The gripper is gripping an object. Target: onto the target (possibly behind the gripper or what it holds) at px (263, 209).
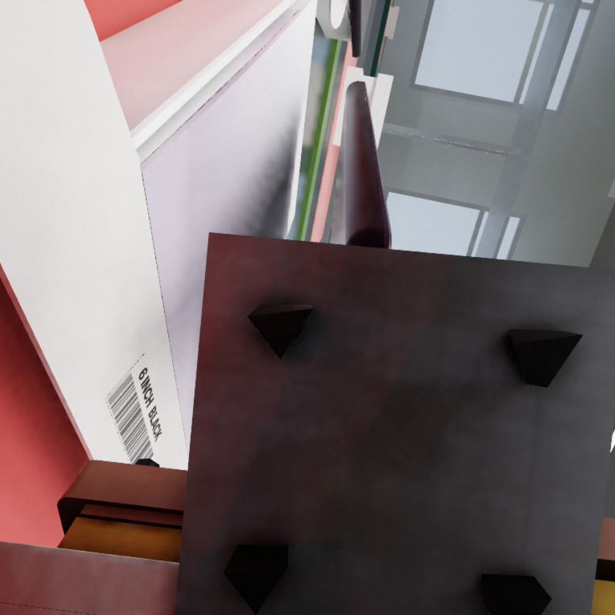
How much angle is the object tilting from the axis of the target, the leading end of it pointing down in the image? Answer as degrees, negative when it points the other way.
6.6
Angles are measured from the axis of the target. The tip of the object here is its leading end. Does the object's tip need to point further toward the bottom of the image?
No
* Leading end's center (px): (330, 275)
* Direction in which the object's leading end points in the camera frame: [-1.00, -0.09, 0.01]
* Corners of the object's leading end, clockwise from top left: (346, 82), (346, 243), (307, 543), (325, 284)
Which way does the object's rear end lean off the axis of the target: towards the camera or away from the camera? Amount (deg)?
Away, 3.4°
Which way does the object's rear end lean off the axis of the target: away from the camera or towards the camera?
Away
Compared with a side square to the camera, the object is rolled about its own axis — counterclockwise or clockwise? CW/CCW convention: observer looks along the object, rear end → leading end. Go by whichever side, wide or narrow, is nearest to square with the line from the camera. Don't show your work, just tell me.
Counterclockwise
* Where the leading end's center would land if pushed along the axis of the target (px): (253, 258)
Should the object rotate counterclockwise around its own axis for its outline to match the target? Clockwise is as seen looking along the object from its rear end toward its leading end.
Yes
